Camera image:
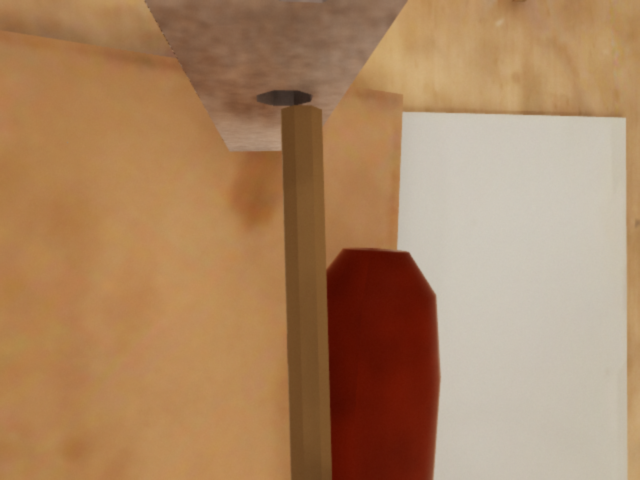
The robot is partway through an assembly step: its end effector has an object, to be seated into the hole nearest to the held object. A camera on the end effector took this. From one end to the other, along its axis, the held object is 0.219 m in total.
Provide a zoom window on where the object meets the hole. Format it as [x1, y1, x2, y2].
[220, 60, 410, 250]
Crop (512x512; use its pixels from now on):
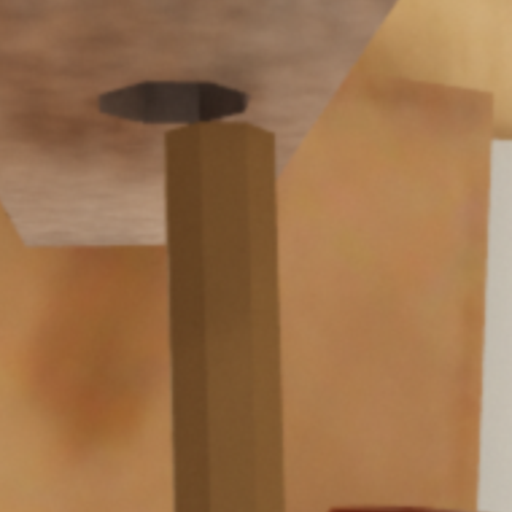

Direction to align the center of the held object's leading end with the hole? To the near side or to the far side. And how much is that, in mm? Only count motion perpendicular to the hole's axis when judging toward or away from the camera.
Far side, 4 mm

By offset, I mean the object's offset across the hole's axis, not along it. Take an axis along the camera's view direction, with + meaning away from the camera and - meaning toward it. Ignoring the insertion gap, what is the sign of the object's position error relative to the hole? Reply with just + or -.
-

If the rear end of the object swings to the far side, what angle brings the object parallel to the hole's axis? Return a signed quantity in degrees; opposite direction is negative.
4

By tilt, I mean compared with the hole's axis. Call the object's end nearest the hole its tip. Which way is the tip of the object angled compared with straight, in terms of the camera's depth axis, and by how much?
Away from the camera, 4°

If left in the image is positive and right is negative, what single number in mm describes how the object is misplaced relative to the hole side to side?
-3 mm
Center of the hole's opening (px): (174, 103)
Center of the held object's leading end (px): (218, 139)
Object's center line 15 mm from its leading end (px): (223, 329)
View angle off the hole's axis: 75 degrees
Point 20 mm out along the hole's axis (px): (183, 348)
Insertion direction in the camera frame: [-0.03, -1.00, -0.07]
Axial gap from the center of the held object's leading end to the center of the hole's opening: 4 mm
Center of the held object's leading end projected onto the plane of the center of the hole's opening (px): (216, 88)
